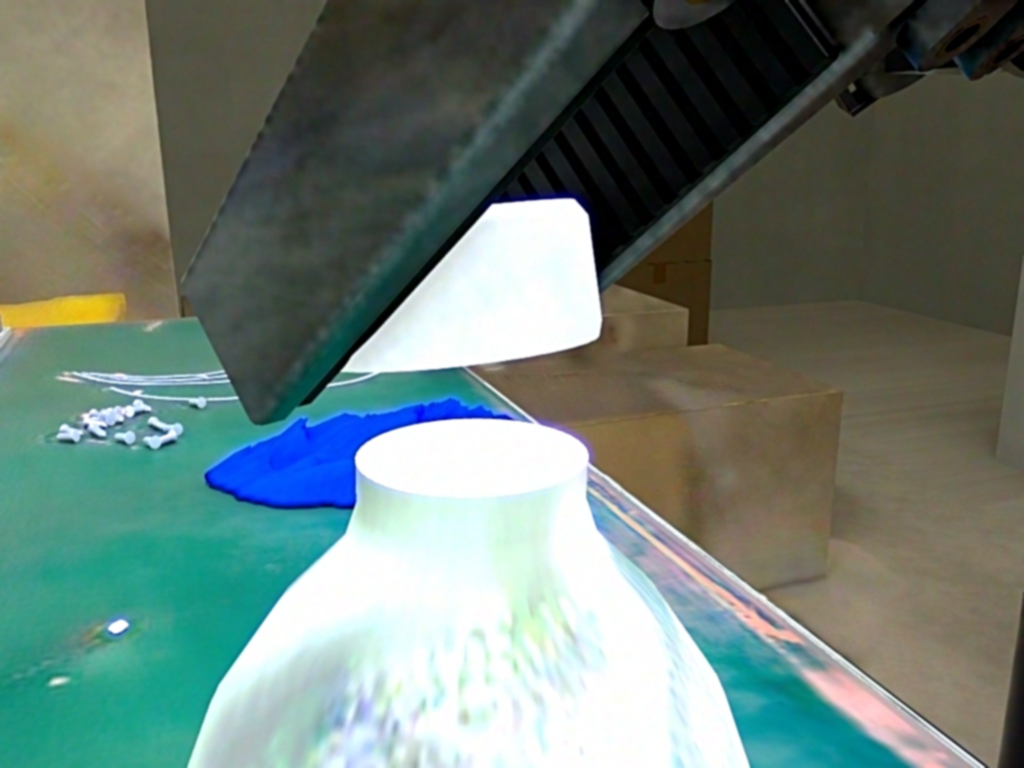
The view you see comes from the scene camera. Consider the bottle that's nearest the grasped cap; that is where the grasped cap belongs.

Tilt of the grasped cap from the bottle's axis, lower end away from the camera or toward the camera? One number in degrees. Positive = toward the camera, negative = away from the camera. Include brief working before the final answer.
If it were straight, the grasped cap would be seen about 77° from end-on
It's seen about 84° from end-on
Its top leans 84 - 77 = 7° away from the camera, so its lower end points toward the camera
Answer: 7

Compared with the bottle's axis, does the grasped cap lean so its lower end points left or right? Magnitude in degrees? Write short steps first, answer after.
Lower end at [462, 348]
10 mm back along its center line: [453, 270]
If it were straight, that would be at [460, 270]
The difference has a component of 7.9 px left
At about 7.99 px/mm, that's 7.9 / 7.99 = 1.0 mm
Its top leans asin(1.0 / 10) = 6° that way, so its lower end points right
Answer: Right, 6 degrees

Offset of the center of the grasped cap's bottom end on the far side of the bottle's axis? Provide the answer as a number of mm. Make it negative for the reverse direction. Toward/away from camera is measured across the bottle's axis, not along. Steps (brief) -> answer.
Lower end at [462, 348], bottle at [472, 453]
Gap along the axis ≈ 13.7 mm
Pushed straight on, it lands at [463, 450]
Its miss has a component of 3.2 px away from the camera
Scale that way ≈ 2.51 px/mm
Offset = 3.2 / 2.51 = 1.3 mm
Answer: 1.3
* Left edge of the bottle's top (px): [355, 455]
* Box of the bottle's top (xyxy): [355, 419, 587, 496]
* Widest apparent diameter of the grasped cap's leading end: 282 px
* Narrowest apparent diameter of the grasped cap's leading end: 31 px
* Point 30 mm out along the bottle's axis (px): [469, 220]
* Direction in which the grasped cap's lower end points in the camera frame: [0.11, 0.98, 0.15]
